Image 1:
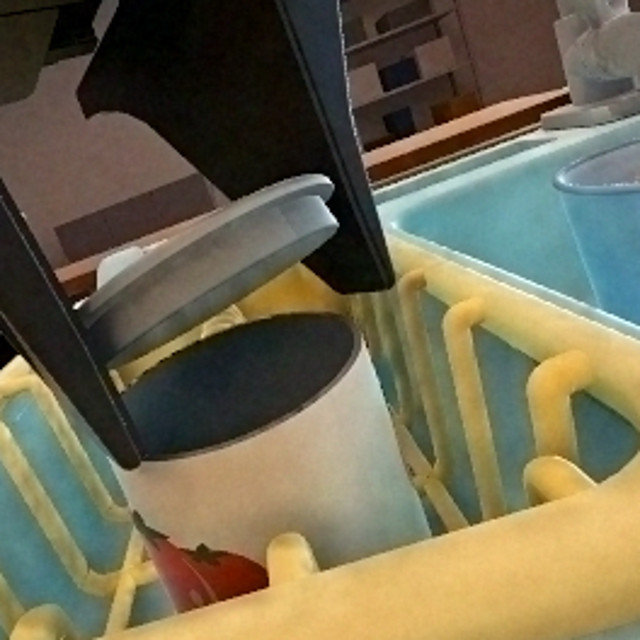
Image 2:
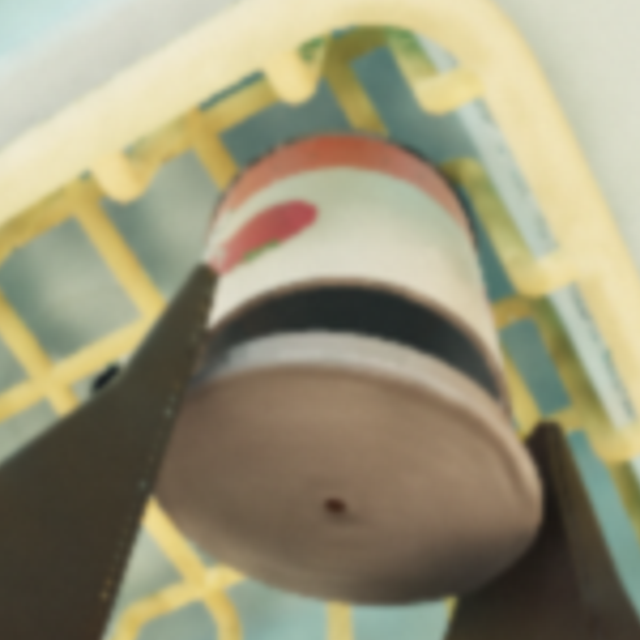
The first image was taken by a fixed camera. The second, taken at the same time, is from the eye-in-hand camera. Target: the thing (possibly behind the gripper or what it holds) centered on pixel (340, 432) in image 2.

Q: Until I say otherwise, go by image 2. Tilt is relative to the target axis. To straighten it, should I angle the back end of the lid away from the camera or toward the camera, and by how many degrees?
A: Toward the camera, 19 degrees

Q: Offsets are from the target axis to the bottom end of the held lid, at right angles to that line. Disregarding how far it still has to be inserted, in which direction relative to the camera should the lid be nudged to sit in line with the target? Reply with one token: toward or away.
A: away

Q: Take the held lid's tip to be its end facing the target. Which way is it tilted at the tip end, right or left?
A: right
